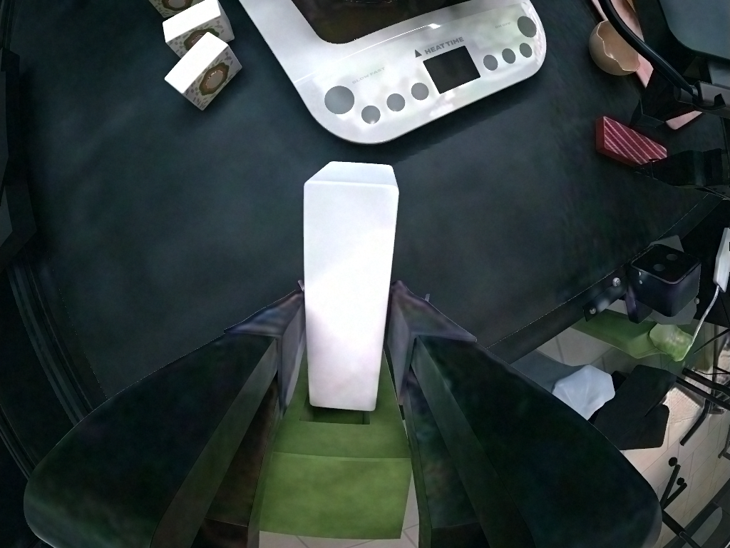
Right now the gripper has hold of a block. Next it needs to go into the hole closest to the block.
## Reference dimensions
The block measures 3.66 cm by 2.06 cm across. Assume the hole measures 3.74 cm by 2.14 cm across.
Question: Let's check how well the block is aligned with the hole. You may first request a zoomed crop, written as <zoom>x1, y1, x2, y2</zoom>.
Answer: <zoom>190, 180, 550, 540</zoom>
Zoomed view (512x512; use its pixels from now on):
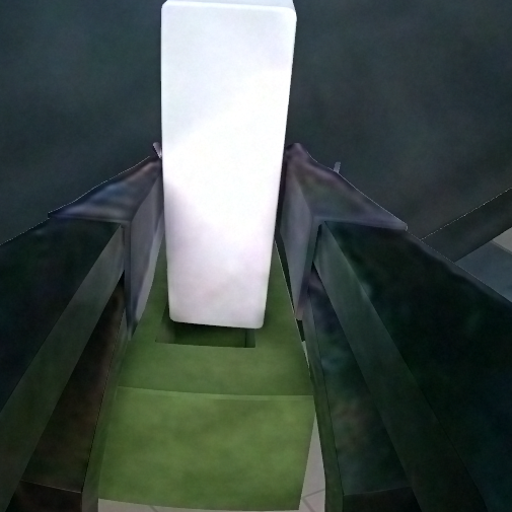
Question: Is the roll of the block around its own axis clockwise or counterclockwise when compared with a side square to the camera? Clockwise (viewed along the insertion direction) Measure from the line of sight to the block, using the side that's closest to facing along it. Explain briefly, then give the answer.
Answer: Across its leading end, its midline runs from [181, 268] to [264, 275]
Square to the camera, that would run from [181, 269] to [264, 273]
So it's rolled about 3° clockwise
=> Clockwise
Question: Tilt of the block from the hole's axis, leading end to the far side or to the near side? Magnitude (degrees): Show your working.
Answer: If it were straight, the block would be seen about 68° from end-on
It's seen about 47° from end-on
Its tail end leans 68 - 47 = 21° to the near side, so its leading end points to the far side
=> 21 deg to the far side
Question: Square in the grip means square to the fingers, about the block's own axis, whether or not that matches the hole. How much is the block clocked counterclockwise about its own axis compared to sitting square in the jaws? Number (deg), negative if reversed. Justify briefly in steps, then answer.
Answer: Across its leading end, its midline runs from [181, 268] to [264, 275]
Square in the fingers, that would run from [181, 270] to [264, 273]
So it's rolled about 4° clockwise
=> -4
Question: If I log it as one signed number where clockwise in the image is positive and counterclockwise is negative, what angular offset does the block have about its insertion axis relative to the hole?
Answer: 3°
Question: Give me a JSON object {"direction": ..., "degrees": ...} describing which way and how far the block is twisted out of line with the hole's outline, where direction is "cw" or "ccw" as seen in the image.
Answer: {"direction": "cw", "degrees": 3}
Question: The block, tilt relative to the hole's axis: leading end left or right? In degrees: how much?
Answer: 0 deg
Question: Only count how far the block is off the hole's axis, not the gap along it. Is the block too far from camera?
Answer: Yes
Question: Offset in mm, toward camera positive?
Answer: -3.4 mm
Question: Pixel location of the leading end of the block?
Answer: [222, 272]
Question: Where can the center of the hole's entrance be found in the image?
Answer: [209, 307]
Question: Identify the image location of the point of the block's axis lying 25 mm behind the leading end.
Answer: [226, 187]
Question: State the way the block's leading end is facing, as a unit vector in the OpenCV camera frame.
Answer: [-0.06, 0.90, 0.43]
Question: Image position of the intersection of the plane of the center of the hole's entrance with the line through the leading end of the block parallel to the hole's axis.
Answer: [221, 302]
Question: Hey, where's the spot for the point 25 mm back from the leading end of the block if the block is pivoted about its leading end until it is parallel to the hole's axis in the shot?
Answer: [227, 173]
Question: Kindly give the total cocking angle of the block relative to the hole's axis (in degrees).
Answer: 20
